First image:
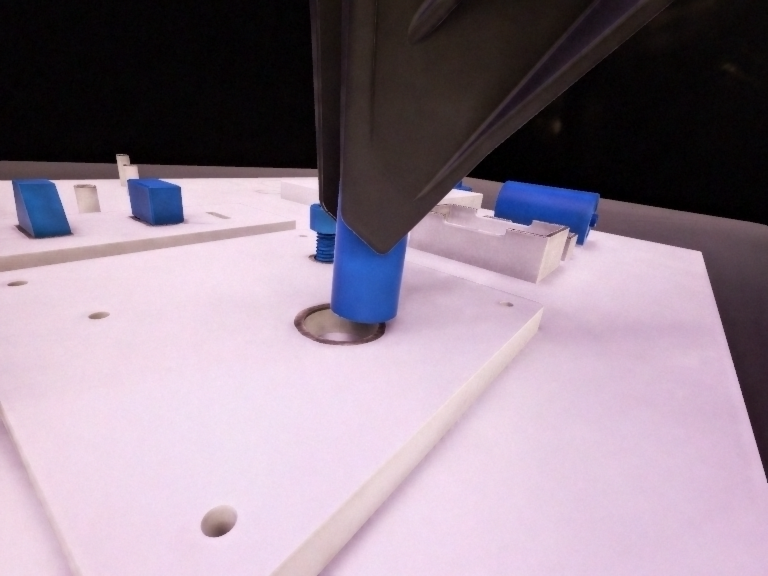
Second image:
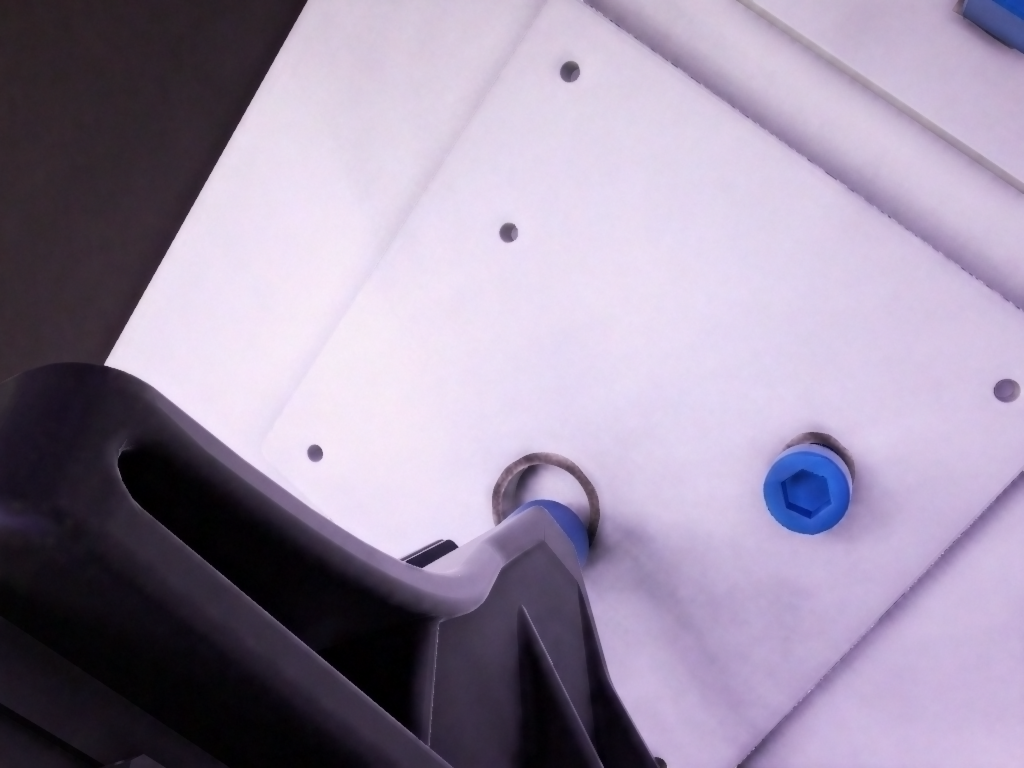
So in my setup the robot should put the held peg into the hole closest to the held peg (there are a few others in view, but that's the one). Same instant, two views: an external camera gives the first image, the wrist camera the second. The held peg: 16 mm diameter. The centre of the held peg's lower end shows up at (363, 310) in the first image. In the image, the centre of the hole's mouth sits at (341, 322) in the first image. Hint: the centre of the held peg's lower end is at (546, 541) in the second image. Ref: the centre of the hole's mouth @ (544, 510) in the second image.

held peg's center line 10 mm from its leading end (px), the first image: (368, 270)
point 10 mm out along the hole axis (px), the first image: (343, 283)
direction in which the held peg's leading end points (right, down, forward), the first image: [-0.12, 0.94, 0.31]
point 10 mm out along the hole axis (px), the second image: (526, 522)
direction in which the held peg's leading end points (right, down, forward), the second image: [0.30, -0.12, 0.95]
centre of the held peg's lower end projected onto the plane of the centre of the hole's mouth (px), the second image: (551, 537)
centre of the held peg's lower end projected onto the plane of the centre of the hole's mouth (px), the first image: (362, 321)
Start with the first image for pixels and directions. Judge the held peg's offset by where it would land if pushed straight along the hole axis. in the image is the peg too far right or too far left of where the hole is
too far right
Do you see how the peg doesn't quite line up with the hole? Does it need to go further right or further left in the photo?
It needs to go further left.
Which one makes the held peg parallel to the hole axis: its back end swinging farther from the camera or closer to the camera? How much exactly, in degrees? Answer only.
3° closer
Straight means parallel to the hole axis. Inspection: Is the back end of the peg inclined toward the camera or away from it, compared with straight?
The back end is inclined 3° away from the camera.
